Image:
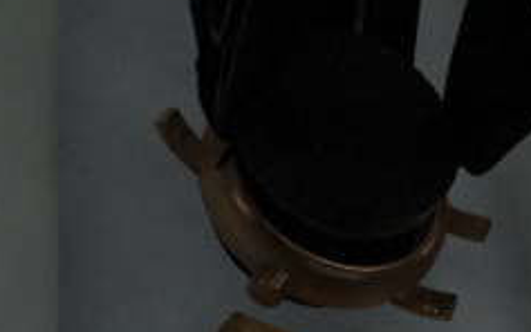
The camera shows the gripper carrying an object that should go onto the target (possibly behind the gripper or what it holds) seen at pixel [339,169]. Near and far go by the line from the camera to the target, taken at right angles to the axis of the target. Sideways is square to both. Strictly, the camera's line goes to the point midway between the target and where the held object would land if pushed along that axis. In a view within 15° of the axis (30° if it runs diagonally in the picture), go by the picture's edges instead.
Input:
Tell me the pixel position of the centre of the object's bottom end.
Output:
(339, 144)
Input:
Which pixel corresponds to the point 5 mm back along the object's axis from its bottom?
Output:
(352, 124)
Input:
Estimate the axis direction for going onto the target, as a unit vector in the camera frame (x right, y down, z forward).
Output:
[-0.42, 0.46, 0.78]
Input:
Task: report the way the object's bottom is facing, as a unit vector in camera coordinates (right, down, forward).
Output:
[-0.41, 0.47, 0.78]
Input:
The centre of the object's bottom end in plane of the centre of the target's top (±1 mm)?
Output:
No
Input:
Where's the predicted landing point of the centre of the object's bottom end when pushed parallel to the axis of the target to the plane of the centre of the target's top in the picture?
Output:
(328, 159)
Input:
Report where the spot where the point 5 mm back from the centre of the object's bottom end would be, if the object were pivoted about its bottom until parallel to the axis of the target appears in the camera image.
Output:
(353, 124)
